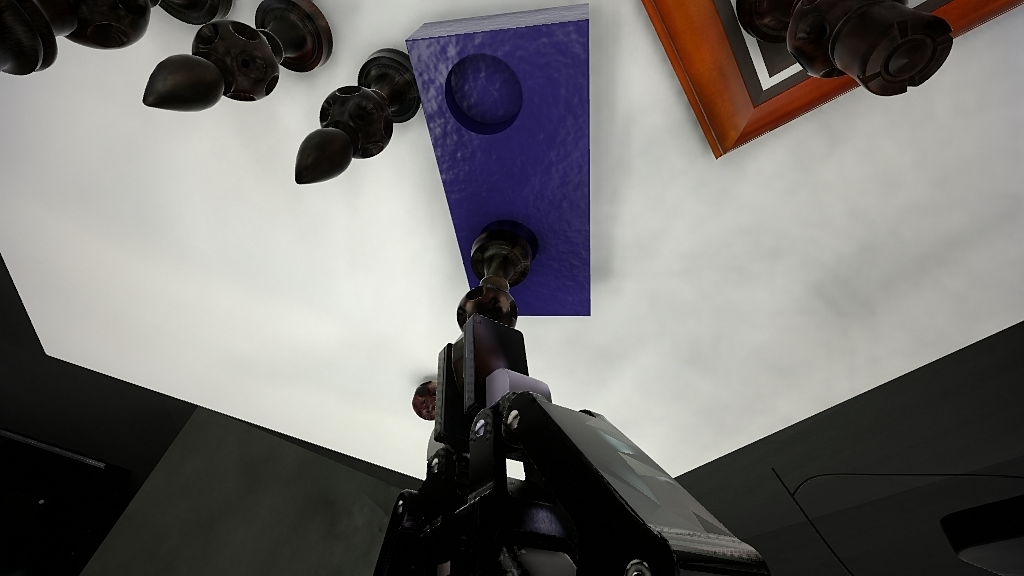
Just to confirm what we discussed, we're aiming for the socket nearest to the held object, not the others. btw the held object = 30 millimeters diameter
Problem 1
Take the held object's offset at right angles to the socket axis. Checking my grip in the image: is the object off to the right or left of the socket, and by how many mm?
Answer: Left, 1.9 mm
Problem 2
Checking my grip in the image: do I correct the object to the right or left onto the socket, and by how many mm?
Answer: Right, 1.9 mm
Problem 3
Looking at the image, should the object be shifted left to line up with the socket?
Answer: No
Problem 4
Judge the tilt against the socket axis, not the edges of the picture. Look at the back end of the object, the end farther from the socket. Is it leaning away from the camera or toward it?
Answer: Toward it
